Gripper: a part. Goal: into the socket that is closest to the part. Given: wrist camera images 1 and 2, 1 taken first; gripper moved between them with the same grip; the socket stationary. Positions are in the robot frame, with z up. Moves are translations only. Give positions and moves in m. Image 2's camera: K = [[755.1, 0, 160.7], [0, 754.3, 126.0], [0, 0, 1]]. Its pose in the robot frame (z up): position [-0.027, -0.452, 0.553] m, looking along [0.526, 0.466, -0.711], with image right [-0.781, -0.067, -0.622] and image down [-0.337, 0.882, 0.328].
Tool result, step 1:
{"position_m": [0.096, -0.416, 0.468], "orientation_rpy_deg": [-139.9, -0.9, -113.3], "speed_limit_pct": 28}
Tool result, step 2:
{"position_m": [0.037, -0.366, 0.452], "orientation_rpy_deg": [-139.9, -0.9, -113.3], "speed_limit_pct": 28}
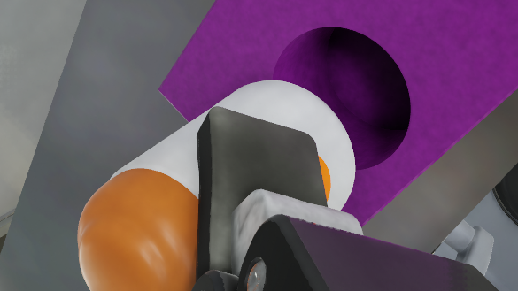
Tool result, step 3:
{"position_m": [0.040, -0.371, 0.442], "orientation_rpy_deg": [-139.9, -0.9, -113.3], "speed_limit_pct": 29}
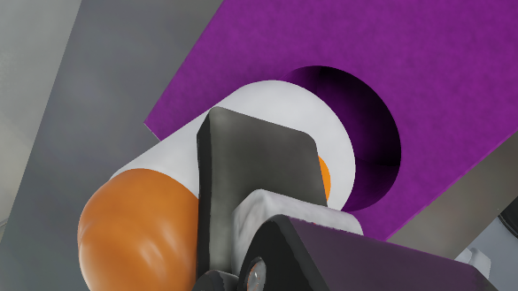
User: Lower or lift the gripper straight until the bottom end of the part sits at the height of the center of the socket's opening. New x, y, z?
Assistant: [0.040, -0.371, 0.433]
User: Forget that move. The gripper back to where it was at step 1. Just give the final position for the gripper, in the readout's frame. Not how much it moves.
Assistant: [0.096, -0.416, 0.468]
